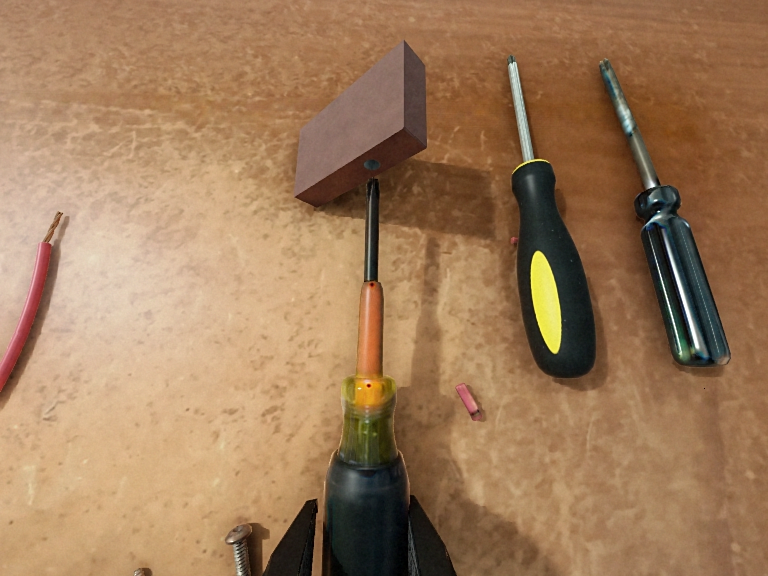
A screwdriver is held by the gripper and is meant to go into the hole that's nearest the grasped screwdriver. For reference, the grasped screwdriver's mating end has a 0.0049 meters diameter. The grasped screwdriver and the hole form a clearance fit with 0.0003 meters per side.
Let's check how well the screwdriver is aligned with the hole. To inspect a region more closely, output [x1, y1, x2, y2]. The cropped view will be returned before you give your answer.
[320, 150, 450, 280]
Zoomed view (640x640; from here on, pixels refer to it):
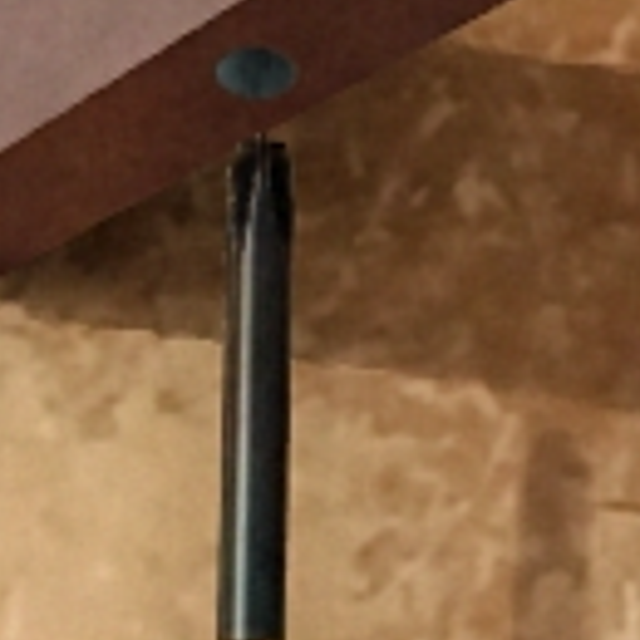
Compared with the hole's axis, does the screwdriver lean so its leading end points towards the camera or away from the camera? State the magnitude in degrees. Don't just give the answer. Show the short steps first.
Leading end at x=262, y=141
30 mm back along its center line: x=251, y=547
If it were straight, that would be at x=251, y=535
The difference has a component of 14.4 px away from the camera
At about 4.88 px/mm, that's 14.4 / 4.88 = 3.0 mm
Its back end leans asin(3.0 / 30) = 6° that way, so its leading end points towards the camera
Answer: 6° towards
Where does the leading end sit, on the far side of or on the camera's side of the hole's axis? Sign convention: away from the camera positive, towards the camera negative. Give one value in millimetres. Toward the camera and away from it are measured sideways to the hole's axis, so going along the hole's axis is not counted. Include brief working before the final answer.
Leading end at x=262, y=141, hole at x=255, y=73
Gap along the axis ≈ 4.0 mm
Pushed straight in, it lands at x=264, y=93
Its miss has a component of 19.2 px away from the camera
Scale that way ≈ 8.68 px/mm
Offset = 19.2 / 8.68 = 2.2 mm
Answer: 2.2
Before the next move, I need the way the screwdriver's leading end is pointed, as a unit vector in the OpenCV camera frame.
[0.02, -0.99, 0.15]
